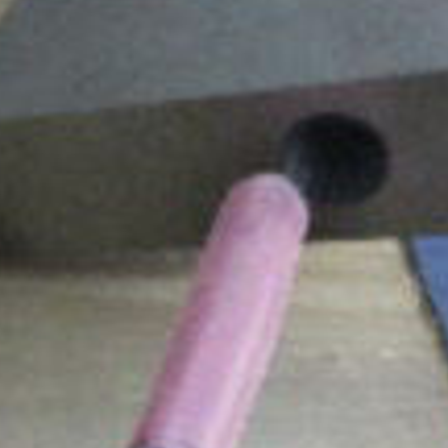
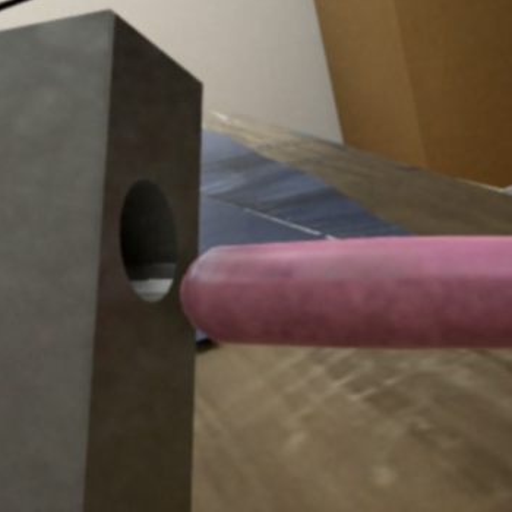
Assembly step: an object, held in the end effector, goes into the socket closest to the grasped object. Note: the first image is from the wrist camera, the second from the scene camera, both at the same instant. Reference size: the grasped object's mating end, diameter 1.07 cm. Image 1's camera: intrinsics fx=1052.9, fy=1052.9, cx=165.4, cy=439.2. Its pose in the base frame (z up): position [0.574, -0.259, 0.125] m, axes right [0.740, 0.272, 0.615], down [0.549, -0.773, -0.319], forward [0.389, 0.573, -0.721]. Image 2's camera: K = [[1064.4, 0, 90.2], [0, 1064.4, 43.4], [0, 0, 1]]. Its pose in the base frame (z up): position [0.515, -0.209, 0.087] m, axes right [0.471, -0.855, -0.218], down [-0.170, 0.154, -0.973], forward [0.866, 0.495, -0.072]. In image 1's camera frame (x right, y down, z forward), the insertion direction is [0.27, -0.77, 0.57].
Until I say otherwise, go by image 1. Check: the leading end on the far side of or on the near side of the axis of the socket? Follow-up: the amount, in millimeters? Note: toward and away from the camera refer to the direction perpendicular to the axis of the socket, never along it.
2.7 mm to the far side
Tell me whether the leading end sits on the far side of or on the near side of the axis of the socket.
far side
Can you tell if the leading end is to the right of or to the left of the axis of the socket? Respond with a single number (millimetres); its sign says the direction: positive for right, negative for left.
-6.0
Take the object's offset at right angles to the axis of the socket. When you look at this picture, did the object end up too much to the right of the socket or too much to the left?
left
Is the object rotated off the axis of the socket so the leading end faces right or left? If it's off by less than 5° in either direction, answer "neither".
neither
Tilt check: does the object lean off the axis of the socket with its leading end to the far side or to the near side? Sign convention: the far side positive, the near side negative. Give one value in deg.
-1
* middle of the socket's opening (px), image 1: (333, 161)
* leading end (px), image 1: (273, 191)
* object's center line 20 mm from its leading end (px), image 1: (231, 305)
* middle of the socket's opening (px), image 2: (149, 239)
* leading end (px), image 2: (188, 295)
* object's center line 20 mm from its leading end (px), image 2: (366, 293)
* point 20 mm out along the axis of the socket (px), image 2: (314, 228)
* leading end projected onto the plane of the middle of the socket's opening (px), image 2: (146, 296)
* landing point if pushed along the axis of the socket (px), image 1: (282, 164)
